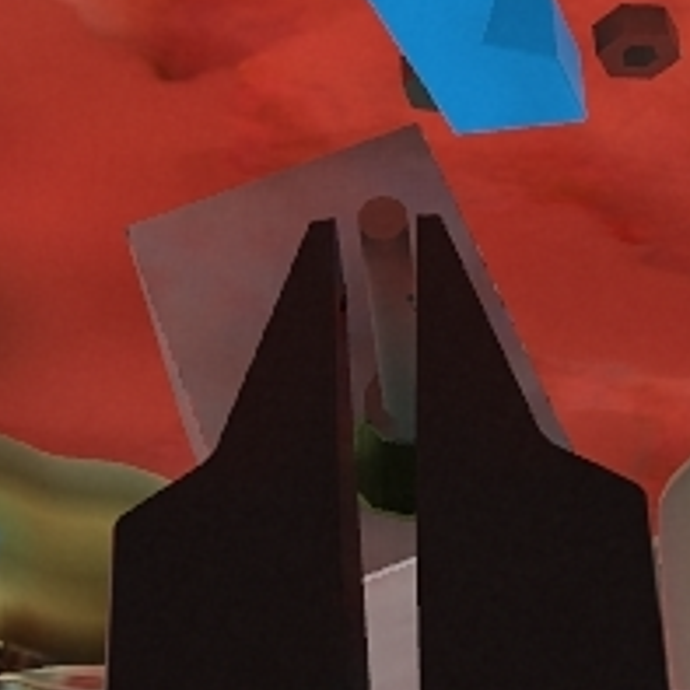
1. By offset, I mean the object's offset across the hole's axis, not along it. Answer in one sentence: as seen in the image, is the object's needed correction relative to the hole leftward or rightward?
Its needed correction is leftward.

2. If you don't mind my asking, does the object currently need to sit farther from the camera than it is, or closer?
closer

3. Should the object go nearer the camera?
Yes
